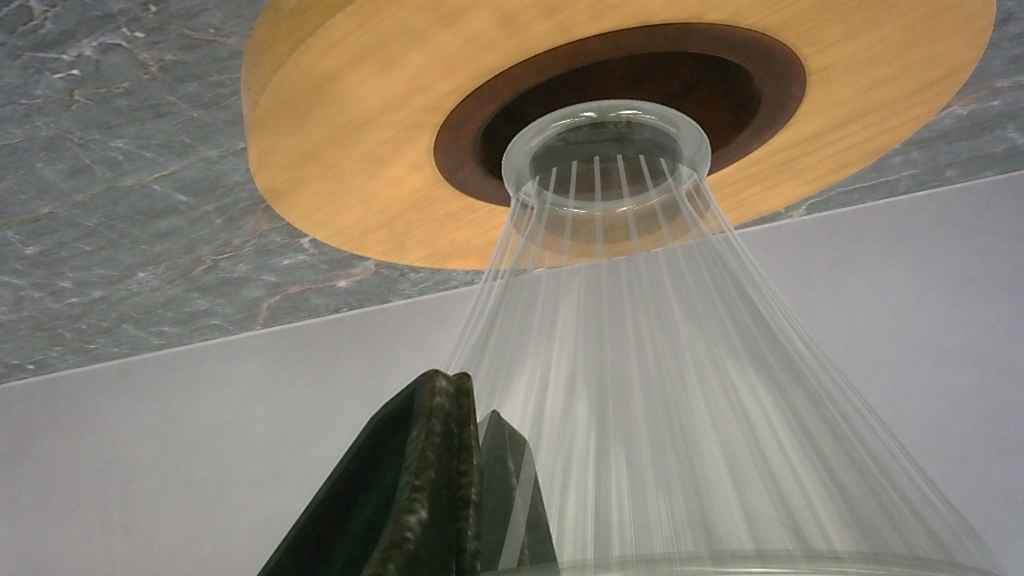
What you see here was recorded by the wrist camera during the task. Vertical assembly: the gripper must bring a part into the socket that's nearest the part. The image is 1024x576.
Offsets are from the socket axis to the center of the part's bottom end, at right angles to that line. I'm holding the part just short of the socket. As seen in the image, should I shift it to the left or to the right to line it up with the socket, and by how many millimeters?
To the right, 3.2 mm

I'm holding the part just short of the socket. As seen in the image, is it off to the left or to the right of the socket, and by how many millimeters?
To the left, 3.2 mm

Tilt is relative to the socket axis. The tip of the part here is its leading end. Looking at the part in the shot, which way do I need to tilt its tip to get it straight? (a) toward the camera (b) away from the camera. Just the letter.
a

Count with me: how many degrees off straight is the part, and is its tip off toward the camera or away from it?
8 degrees, away from the camera.

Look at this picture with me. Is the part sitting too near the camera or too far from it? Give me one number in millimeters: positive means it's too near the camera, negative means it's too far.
+1.7 mm

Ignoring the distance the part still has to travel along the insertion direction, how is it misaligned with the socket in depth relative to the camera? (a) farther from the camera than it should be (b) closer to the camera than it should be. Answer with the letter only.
b

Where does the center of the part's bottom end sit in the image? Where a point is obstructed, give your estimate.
(605, 157)

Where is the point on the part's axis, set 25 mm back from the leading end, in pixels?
(617, 295)

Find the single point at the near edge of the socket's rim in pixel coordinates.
(605, 60)

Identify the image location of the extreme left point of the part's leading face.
(503, 172)

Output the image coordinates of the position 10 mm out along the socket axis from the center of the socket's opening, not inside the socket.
(631, 184)

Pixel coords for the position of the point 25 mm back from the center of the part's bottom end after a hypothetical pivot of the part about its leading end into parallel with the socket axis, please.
(636, 301)

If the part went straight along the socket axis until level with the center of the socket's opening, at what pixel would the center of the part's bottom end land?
(599, 130)

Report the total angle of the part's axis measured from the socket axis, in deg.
10 degrees
